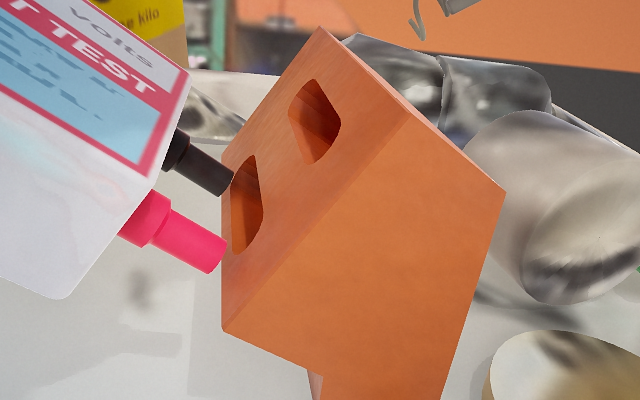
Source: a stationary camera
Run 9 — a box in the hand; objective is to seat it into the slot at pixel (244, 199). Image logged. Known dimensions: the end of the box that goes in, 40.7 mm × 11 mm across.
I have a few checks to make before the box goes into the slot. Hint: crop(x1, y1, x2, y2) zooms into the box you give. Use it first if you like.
crop(20, 30, 390, 400)
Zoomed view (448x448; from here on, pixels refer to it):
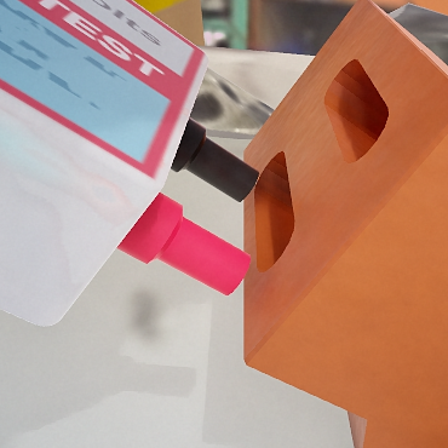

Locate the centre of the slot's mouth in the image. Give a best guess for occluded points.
(272, 204)

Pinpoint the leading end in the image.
(243, 225)

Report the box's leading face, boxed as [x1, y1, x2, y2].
[223, 171, 259, 295]

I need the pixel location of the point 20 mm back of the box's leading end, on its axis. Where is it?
(149, 169)

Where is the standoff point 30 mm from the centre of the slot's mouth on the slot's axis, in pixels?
(138, 124)

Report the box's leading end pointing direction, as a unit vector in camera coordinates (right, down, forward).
[0.76, 0.51, 0.41]

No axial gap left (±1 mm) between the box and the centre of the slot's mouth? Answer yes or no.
No

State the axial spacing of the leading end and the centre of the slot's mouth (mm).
4.9

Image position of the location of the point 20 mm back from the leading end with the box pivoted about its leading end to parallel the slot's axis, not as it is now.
(147, 171)

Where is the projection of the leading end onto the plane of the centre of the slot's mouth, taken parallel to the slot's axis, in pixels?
(264, 237)

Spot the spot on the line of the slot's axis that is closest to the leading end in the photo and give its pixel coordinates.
(252, 192)

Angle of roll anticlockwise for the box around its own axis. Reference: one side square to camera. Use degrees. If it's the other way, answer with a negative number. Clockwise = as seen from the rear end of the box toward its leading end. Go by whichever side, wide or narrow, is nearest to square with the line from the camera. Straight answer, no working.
-31

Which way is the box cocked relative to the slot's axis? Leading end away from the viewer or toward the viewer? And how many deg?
1 deg toward

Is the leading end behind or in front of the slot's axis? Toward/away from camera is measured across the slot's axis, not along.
In front

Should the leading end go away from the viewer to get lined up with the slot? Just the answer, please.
Yes

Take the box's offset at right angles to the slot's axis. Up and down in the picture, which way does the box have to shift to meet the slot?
Up

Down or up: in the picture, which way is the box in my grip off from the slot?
down

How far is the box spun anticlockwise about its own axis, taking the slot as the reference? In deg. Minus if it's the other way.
-5

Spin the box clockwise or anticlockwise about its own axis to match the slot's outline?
Anticlockwise

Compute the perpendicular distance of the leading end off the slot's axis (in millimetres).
9.3

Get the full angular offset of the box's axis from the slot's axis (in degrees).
1
